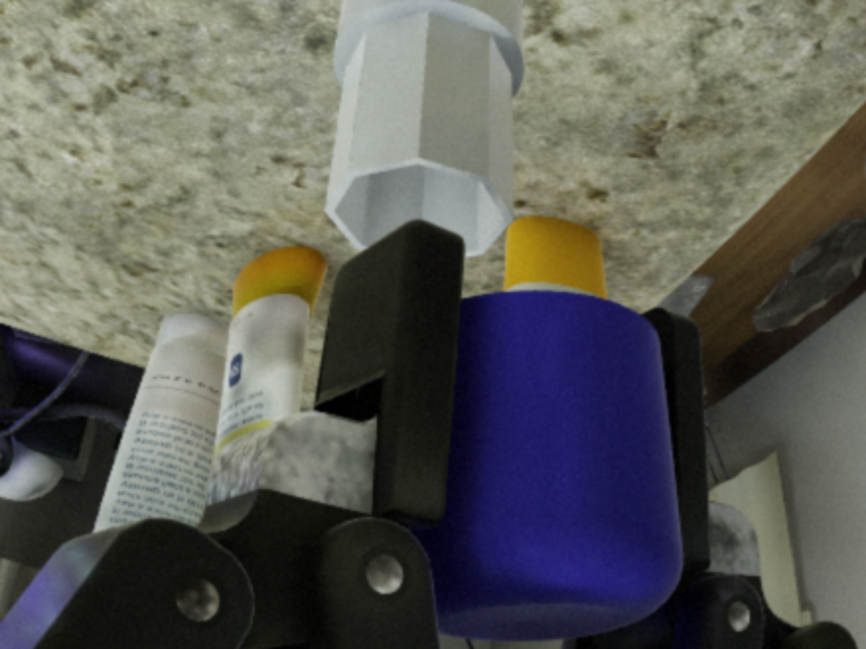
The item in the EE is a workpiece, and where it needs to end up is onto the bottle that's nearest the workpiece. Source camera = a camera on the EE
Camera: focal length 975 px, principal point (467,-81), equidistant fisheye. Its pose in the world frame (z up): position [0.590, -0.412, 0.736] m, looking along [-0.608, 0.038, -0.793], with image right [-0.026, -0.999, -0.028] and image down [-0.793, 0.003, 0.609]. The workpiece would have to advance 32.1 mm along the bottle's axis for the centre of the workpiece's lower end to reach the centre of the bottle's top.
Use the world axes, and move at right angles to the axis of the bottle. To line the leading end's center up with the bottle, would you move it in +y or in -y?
+y
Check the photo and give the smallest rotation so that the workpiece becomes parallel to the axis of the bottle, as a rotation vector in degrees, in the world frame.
[-2, -1, 0]
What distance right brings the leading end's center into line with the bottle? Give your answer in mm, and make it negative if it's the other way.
-16
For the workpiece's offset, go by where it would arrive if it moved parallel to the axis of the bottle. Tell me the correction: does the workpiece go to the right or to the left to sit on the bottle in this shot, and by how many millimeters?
To the left, 16 millimeters
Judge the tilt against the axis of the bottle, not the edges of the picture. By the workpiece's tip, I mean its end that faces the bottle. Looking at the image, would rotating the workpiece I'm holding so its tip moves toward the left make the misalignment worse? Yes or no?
Yes
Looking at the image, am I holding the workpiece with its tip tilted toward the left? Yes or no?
Yes
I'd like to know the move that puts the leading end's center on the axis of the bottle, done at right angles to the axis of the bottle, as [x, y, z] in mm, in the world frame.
[-12.2, 16.2, 0.0]
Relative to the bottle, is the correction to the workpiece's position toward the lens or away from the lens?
Away from the lens
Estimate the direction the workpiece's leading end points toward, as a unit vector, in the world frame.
[-0.02, 0.03, -1.00]
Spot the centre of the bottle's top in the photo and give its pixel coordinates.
(419,216)
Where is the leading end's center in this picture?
(522,360)
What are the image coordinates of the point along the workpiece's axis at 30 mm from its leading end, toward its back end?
(530,575)
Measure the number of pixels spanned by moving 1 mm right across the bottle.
6.2
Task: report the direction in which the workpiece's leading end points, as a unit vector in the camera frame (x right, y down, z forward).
[0.00, -0.60, 0.80]
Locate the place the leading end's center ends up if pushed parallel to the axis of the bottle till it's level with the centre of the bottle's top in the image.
(521,171)
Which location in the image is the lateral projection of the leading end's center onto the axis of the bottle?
(406,395)
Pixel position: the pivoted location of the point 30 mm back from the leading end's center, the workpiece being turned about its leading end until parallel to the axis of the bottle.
(522,576)
